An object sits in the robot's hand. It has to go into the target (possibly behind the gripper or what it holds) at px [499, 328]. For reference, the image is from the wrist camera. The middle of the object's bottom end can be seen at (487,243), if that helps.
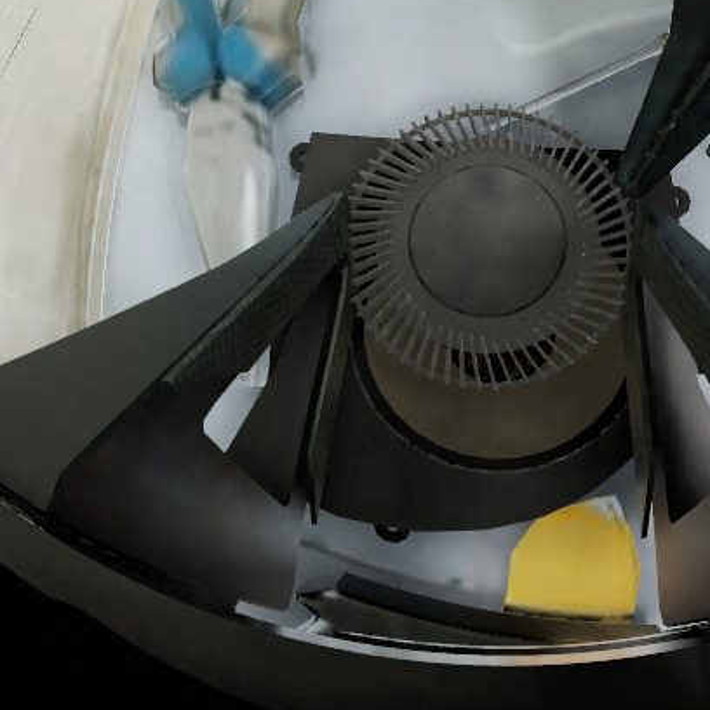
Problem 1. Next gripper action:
Move the object 0.2 cm to the right and 1.7 cm toward the bottom of the picture. Then push it straight in.
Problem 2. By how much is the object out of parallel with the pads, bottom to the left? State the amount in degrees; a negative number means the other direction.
-1
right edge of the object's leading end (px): (631,239)
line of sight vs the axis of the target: 0°
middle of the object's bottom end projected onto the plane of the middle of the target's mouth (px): (488,245)
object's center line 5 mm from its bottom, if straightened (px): (487,238)
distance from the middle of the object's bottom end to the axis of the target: 1.8 cm
